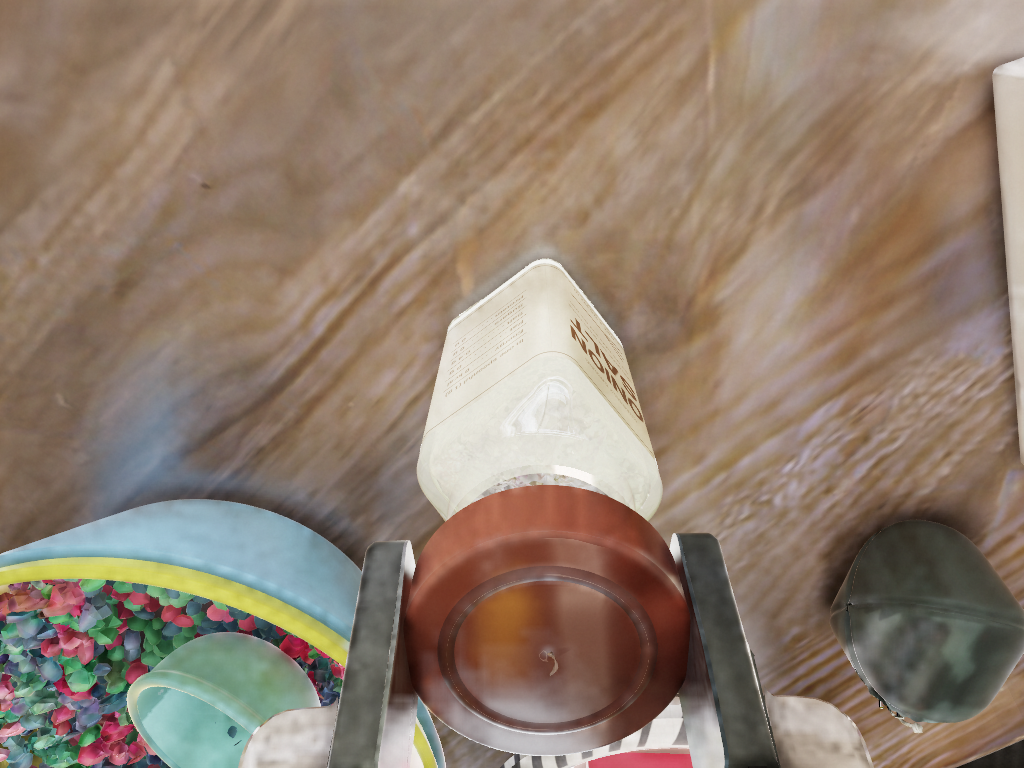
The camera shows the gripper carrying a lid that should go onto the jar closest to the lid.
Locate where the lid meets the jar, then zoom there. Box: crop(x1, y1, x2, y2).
crop(340, 348, 760, 768)
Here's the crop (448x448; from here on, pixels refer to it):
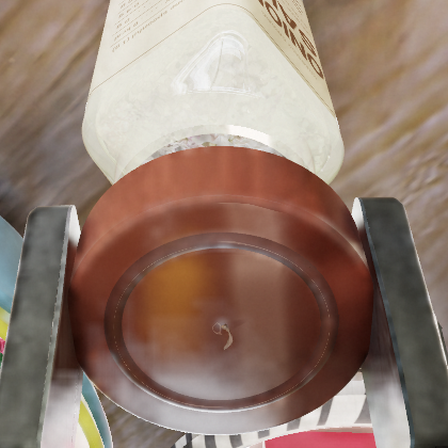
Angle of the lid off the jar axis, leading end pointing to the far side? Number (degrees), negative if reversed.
1
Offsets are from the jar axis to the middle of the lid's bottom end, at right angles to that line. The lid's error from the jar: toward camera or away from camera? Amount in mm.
Toward camera, 6 mm.
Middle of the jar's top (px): (216, 213)
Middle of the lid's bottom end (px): (218, 267)
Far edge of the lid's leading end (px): (222, 373)
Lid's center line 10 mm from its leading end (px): (220, 315)
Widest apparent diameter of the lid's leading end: 285 px
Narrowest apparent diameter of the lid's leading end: 227 px
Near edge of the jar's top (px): (212, 123)
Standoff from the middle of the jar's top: 2.1 cm
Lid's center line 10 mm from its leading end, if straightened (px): (220, 315)
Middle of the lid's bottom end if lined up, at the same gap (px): (219, 298)
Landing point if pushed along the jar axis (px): (215, 185)
